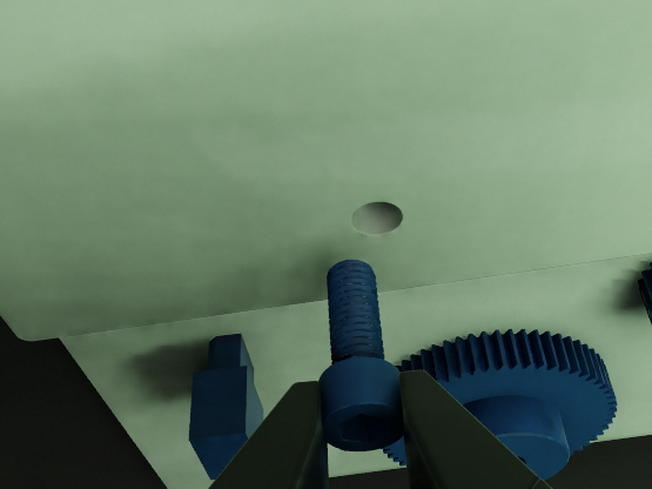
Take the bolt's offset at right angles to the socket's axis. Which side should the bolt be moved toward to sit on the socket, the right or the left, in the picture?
right
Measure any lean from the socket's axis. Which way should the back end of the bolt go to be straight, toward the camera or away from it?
Away from the camera, by 5°.
